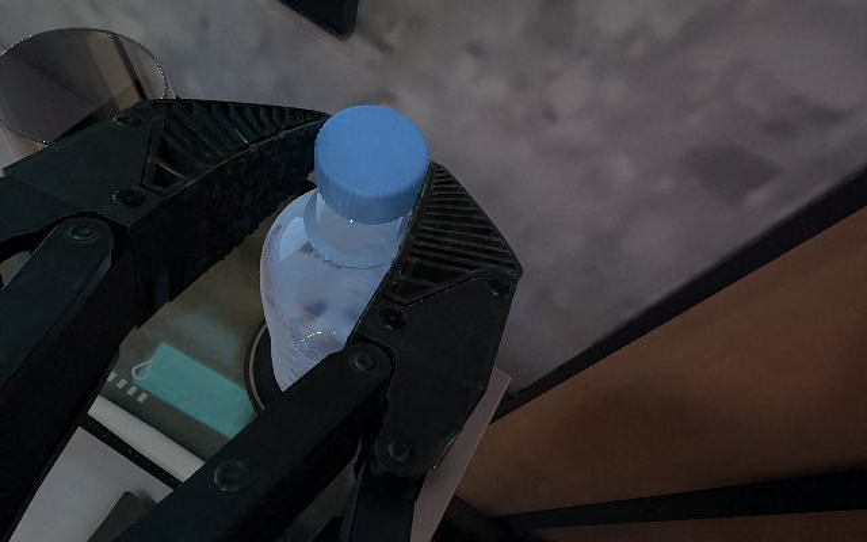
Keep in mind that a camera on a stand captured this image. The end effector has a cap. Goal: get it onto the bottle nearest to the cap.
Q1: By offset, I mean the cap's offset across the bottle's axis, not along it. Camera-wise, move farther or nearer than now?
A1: Nearer
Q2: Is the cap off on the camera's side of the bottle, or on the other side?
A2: the other side
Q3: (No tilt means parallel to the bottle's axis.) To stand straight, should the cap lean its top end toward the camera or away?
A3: away
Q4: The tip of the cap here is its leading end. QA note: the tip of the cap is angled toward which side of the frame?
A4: Right
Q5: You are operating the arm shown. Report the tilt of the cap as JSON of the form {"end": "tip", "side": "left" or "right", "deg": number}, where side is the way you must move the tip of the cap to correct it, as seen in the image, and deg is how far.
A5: {"end": "tip", "side": "left", "deg": 4.0}
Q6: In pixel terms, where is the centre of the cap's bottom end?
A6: (370, 178)
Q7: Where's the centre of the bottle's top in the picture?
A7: (361, 201)
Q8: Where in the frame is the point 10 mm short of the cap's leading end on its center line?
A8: (372, 157)
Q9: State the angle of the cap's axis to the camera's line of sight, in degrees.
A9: 34.7
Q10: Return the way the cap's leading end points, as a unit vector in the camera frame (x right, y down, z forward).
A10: [-0.16, 0.42, 0.89]
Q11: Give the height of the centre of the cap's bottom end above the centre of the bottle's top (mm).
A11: 5.0
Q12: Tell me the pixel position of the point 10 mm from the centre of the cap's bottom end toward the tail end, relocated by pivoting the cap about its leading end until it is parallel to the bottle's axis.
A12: (375, 156)
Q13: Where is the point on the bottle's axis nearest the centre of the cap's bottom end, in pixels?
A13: (364, 192)
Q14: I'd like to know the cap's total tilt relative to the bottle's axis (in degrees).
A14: 4.6
